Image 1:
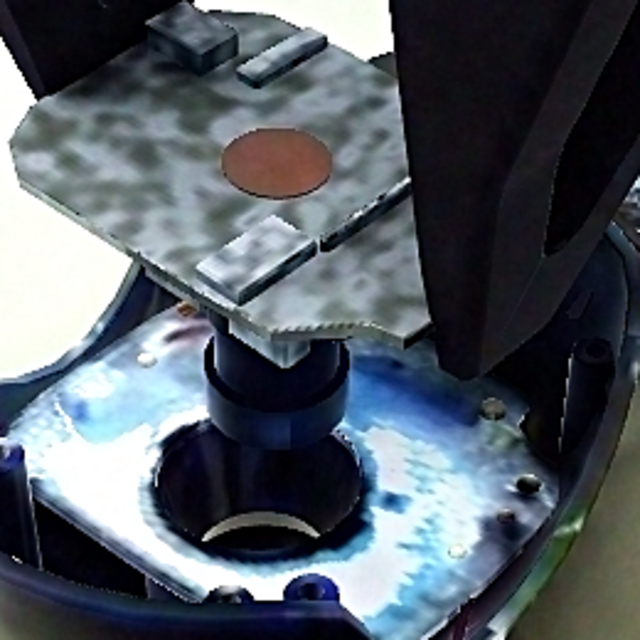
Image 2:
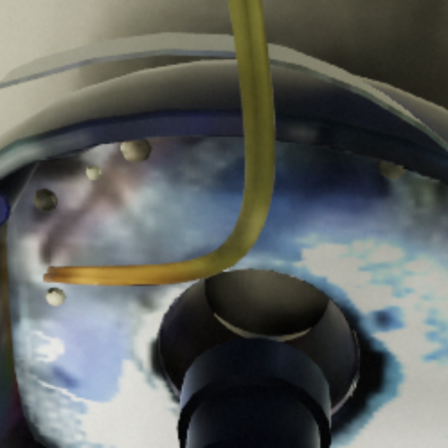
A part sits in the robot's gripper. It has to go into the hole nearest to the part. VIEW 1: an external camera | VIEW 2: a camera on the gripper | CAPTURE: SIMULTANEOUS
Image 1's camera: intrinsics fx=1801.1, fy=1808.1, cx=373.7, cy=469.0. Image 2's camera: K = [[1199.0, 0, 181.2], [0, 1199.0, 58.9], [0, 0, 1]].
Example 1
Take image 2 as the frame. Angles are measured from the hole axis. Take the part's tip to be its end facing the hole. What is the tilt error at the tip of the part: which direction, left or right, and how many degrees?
Left, 3.6°

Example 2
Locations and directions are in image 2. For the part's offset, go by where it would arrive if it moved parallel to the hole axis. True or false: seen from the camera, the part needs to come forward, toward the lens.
False

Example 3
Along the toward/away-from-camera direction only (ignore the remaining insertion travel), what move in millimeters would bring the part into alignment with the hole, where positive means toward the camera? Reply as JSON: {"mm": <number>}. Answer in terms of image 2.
{"mm": -2.6}

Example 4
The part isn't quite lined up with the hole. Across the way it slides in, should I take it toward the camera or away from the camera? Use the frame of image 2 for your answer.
away

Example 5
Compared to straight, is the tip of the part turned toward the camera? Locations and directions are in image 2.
Yes

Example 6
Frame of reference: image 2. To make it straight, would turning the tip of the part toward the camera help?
No

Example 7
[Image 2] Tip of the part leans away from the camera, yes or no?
No
